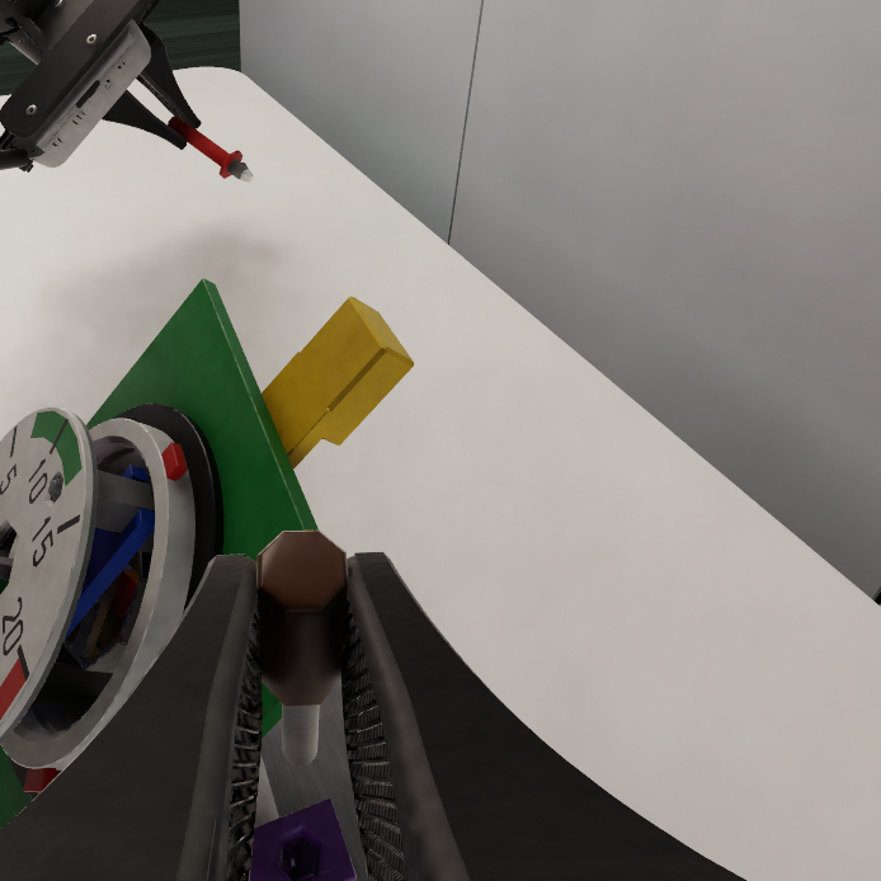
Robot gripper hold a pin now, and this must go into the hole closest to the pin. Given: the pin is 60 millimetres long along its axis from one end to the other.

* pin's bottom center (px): (299, 761)
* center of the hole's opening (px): (297, 854)
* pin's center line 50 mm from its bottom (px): (301, 608)
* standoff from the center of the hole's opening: 29.5 mm
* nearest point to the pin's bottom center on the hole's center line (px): (298, 780)
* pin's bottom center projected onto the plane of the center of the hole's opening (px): (298, 837)
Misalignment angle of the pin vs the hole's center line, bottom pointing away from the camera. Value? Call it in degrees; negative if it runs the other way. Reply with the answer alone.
+4
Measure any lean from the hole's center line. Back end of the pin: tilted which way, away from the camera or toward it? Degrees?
Toward the camera, 4°
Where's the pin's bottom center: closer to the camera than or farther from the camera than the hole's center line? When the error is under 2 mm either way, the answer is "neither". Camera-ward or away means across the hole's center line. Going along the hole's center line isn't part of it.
farther
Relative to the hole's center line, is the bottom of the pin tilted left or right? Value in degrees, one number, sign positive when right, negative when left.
0
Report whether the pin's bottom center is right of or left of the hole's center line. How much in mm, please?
right, 0.2 mm
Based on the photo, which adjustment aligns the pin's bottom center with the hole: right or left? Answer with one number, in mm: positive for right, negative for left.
-0.2
